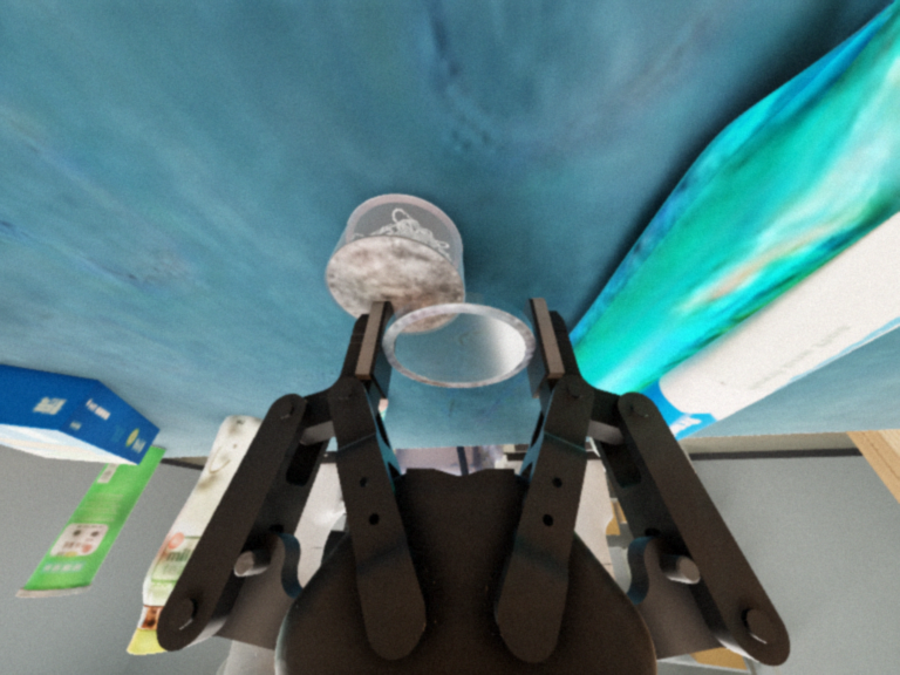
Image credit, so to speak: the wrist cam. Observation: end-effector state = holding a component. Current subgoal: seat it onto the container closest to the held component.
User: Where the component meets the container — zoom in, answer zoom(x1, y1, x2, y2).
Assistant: zoom(280, 100, 710, 530)
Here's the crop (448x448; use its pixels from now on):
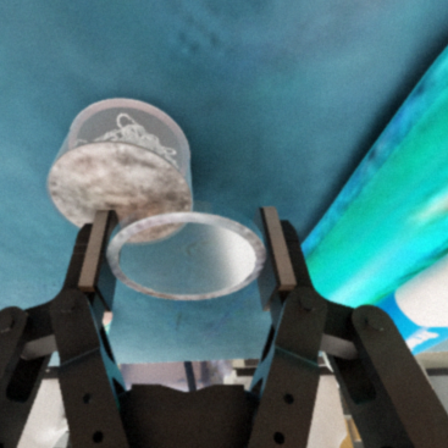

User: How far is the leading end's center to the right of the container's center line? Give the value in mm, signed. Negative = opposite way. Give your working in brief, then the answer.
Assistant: Leading end at [185, 253], container at [122, 202]
Gap along the axis ≈ 18.3 mm
Pushed straight on, it lands at [186, 218]
Its miss has a component of 65.5 px right
Scale that way ≈ 2.38 px/mm
Offset = 65.5 / 2.38 = 27.5 mm
=> 27.5

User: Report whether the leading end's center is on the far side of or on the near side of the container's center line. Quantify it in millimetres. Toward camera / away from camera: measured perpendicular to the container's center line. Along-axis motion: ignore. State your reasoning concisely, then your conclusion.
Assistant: Leading end at [185, 253], container at [122, 202]
Gap along the axis ≈ 18.3 mm
Pushed straight on, it lands at [186, 218]
Its miss has a component of 9.7 px to the far side
Scale that way ≈ 1.58 px/mm
Offset = 9.7 / 1.58 = 6.1 mm
=> 6.1 mm to the far side
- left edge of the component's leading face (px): [109, 247]
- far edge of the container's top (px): [123, 243]
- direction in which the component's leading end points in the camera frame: [0.02, -0.82, 0.58]
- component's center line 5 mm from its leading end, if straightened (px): [185, 264]
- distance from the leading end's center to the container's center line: 28.2 mm
